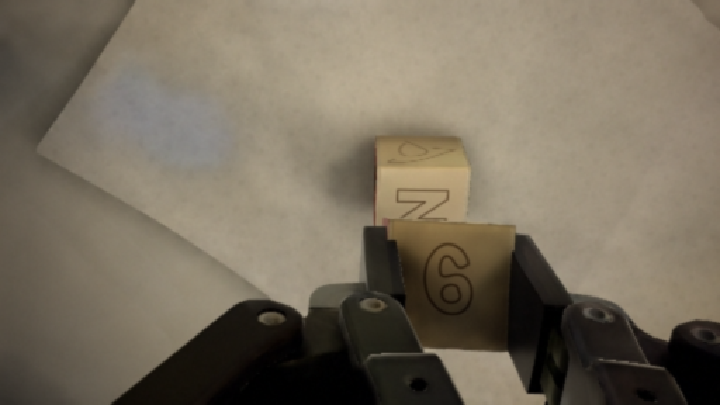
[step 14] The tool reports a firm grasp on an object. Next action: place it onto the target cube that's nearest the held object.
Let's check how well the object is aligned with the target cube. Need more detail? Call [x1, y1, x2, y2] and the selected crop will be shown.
[260, 25, 640, 405]
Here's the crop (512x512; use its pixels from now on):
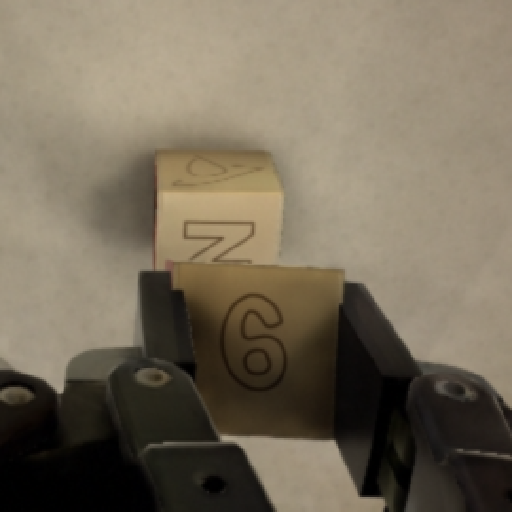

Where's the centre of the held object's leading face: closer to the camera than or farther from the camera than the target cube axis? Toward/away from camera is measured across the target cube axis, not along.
Farther

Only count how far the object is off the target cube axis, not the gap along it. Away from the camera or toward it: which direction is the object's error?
Away from the camera.

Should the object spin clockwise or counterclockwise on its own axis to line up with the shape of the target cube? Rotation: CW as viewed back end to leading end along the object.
Counterclockwise

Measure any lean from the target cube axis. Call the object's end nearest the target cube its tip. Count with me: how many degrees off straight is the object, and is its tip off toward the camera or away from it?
25 degrees, away from the camera.

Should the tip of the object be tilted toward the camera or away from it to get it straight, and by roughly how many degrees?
Toward the camera, 25°
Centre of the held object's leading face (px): (233, 335)
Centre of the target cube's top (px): (217, 249)
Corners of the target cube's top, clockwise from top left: (157, 190), (286, 192), (275, 305), (153, 303)
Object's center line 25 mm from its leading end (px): (251, 348)
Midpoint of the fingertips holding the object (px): (241, 322)
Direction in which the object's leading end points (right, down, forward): [-0.01, 0.01, 1.00]
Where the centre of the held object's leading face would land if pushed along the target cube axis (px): (220, 258)
